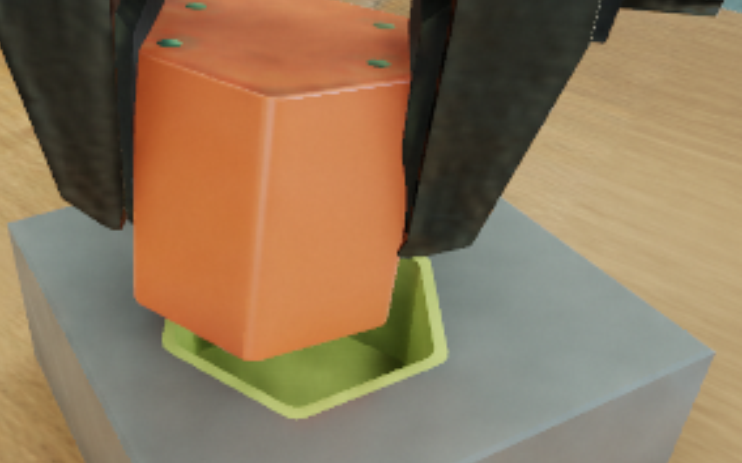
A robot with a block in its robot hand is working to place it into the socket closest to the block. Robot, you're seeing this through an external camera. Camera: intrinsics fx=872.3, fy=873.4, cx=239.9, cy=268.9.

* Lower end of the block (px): [260, 274]
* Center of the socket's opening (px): [300, 302]
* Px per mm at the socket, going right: 6.2
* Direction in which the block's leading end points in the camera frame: [-0.06, 0.83, 0.55]
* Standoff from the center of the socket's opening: 4.1 mm
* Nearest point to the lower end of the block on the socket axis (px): [301, 281]
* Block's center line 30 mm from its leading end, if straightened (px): [260, 103]
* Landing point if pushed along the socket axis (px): [260, 294]
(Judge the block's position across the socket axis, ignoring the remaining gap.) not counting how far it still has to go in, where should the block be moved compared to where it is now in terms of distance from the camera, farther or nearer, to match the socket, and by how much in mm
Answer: nearer, 1.8 mm
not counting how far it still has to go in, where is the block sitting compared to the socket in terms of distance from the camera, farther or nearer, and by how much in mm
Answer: farther, 1.8 mm
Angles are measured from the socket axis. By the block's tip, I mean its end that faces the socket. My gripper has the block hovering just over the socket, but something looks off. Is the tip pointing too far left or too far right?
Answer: Too far left.
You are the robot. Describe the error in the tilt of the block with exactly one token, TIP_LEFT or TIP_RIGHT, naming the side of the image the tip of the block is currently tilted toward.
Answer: TIP_LEFT
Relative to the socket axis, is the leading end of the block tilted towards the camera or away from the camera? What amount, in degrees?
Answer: Towards, 4°
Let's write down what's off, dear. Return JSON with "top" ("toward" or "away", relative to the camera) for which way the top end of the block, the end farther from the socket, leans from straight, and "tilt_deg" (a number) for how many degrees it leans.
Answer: {"top": "away", "tilt_deg": 4}
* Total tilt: 6°
